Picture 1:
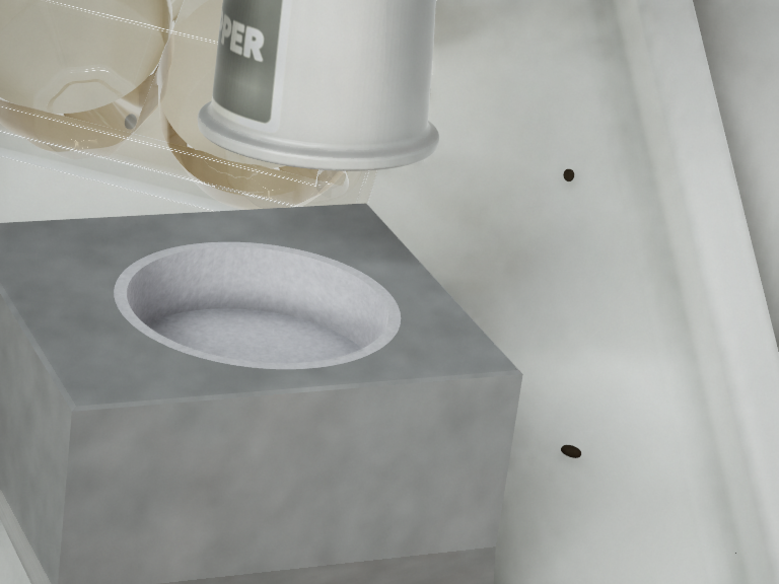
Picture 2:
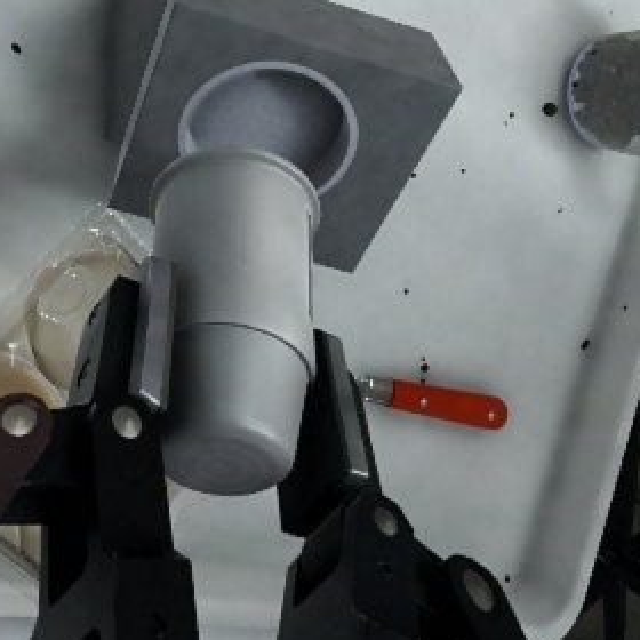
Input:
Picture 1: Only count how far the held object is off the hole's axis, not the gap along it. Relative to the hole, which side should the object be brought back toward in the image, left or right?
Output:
Left
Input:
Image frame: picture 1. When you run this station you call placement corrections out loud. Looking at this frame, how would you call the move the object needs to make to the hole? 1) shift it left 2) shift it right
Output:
1
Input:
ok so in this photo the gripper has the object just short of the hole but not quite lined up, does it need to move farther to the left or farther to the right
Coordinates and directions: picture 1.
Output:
farther to the left
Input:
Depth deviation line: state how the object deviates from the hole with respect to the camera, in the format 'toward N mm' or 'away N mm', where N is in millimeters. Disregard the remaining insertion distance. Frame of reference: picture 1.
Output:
away 7 mm
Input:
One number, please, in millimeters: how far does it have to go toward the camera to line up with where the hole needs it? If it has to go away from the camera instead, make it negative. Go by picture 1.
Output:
+7 mm
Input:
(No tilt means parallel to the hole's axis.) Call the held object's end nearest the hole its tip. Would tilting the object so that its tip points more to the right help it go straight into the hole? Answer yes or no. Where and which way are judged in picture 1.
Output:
no
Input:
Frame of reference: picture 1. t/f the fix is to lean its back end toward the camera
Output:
true
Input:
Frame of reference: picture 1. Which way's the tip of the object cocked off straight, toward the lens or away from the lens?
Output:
Toward
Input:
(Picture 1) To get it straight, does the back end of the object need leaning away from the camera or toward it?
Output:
Toward the camera
